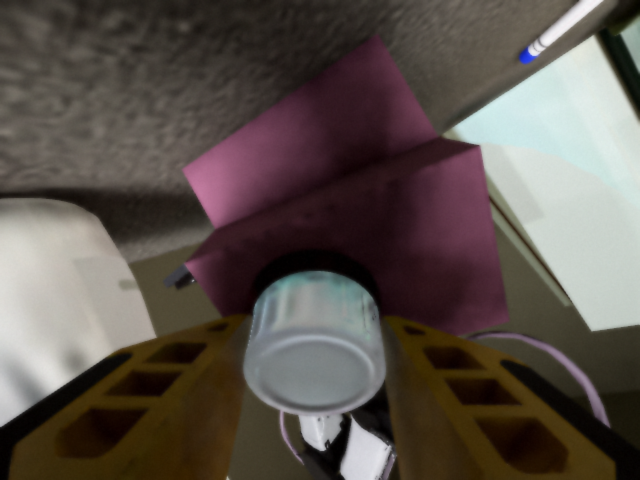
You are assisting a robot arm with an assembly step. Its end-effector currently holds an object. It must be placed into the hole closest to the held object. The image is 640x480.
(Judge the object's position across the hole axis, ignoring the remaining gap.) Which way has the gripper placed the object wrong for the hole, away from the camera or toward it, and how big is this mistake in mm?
Away from the camera, 3.3 mm.

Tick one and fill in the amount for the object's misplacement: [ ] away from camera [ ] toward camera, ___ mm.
Away from camera, 3.3 mm

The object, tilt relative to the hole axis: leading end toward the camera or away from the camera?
Toward

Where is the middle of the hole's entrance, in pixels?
(314, 308)

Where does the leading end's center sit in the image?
(316, 321)

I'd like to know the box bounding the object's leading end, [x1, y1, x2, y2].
[253, 269, 378, 362]

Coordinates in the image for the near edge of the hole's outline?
(316, 249)

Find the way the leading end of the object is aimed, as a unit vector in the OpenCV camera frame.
[0.01, -0.48, 0.88]

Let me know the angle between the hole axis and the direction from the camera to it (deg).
39

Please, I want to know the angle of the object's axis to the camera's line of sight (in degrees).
45

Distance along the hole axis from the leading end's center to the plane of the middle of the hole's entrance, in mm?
3.0 mm

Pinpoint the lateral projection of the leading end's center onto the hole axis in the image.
(314, 314)
